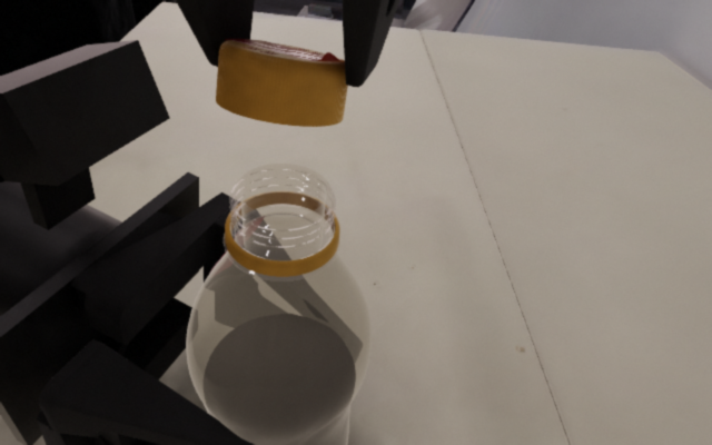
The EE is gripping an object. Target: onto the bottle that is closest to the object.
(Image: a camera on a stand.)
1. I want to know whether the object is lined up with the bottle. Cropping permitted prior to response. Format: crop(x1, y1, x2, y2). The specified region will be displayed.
crop(160, 0, 460, 300)
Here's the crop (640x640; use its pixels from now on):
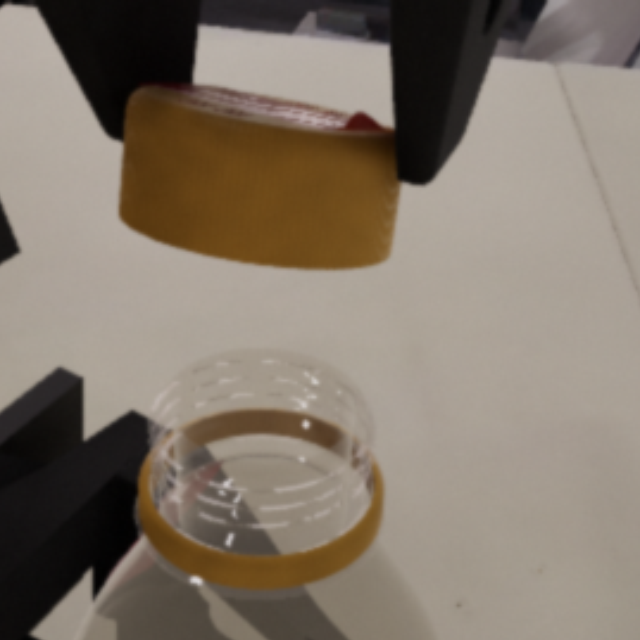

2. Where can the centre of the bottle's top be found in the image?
(265, 403)

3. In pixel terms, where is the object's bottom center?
(258, 230)

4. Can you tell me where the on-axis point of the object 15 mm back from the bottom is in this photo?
(273, 88)

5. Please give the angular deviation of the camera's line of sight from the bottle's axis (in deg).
53.4°

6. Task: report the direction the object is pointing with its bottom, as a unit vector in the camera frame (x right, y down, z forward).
[-0.17, 0.89, 0.42]

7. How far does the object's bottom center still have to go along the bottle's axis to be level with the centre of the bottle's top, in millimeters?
19.8 mm

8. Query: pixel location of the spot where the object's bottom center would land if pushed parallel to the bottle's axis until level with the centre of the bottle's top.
(259, 377)

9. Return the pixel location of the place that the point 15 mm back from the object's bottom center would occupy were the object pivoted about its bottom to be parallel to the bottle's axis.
(258, 94)

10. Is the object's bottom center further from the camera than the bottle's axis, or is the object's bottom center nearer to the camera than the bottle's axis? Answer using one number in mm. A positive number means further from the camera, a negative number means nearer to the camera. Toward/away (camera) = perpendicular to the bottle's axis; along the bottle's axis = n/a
5.5

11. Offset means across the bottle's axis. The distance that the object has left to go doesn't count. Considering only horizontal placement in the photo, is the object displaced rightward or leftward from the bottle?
It's displaced leftward.

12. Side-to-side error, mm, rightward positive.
-0.7 mm

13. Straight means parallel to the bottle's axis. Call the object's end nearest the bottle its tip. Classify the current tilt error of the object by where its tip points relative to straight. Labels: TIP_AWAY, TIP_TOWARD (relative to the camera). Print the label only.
TIP_TOWARD

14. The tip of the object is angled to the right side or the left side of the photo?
It is angled to the left side.

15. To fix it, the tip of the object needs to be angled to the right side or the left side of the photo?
It needs to be angled to the right side.

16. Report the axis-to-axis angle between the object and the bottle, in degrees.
15.5°
